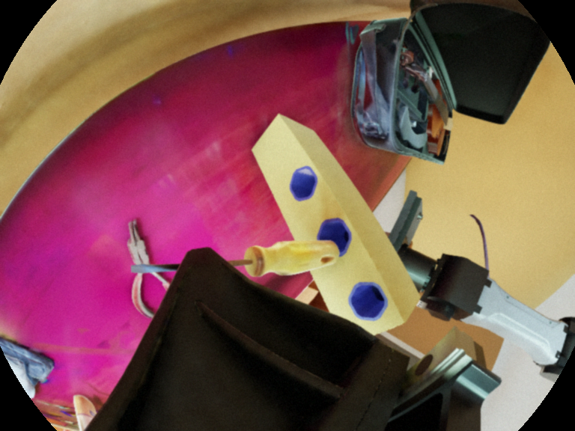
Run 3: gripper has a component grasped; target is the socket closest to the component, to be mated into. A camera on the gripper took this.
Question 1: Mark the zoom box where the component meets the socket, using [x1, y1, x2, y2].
[230, 160, 370, 300]
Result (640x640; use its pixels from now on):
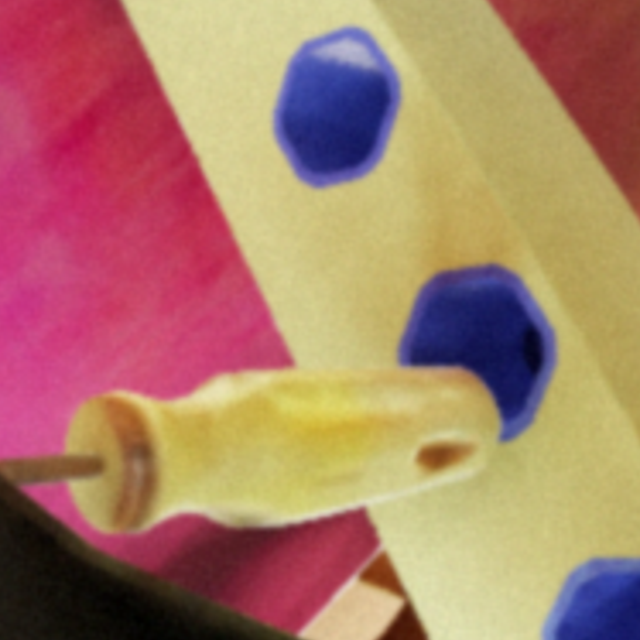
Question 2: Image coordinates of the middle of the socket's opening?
[473, 355]
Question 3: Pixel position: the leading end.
[458, 421]
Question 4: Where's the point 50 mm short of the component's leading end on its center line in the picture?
[214, 452]
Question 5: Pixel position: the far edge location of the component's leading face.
[414, 426]
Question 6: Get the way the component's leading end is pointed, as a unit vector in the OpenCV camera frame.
[0.72, 0.05, 0.69]
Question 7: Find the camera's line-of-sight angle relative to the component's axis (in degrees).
35 degrees
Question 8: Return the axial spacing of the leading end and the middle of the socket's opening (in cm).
0.50 cm
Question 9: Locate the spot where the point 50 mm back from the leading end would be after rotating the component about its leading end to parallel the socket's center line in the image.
[225, 461]
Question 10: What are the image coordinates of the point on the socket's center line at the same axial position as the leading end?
[456, 356]
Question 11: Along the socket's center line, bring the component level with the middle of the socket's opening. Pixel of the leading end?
[474, 418]
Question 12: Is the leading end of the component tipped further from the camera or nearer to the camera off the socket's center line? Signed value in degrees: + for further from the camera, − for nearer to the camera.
-2
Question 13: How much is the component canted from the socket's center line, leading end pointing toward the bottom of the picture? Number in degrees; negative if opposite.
1
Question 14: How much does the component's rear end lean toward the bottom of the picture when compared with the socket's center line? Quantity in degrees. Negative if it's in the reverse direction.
-1
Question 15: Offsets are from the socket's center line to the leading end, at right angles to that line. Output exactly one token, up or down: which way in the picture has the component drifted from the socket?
down
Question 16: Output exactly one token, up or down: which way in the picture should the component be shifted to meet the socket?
up
